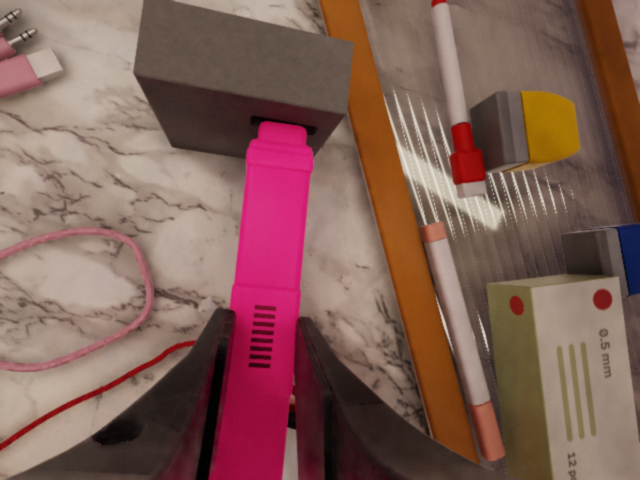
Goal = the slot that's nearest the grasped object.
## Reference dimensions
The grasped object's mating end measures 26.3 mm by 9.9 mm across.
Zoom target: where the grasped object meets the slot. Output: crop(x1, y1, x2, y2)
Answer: crop(100, 50, 380, 330)
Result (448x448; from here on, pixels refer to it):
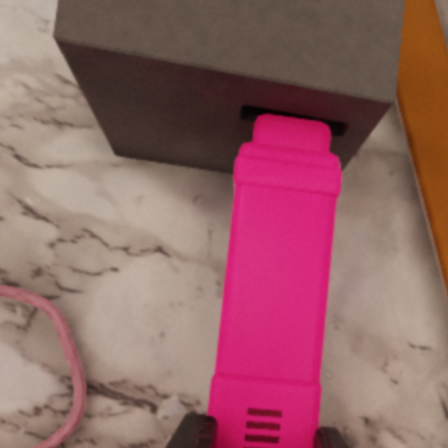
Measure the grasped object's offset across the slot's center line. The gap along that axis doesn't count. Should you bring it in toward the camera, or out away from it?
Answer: Out away from it
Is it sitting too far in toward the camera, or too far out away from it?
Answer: Too far in toward the camera
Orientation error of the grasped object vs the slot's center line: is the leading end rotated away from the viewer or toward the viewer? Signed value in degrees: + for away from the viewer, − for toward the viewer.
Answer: 1
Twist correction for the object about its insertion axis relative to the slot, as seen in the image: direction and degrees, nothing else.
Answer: clockwise 4°
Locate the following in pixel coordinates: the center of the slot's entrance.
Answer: (294, 121)
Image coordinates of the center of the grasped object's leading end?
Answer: (293, 119)
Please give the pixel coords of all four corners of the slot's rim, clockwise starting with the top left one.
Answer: (241, 104), (350, 123), (342, 137), (239, 119)
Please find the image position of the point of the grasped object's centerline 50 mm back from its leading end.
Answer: (273, 315)
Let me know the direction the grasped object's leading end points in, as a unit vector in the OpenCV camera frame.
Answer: [0.09, -0.99, 0.10]
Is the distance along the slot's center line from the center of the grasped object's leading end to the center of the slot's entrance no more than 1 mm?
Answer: yes
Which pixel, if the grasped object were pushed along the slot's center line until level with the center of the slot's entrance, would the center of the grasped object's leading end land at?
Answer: (293, 119)
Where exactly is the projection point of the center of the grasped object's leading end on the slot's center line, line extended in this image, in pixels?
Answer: (294, 121)
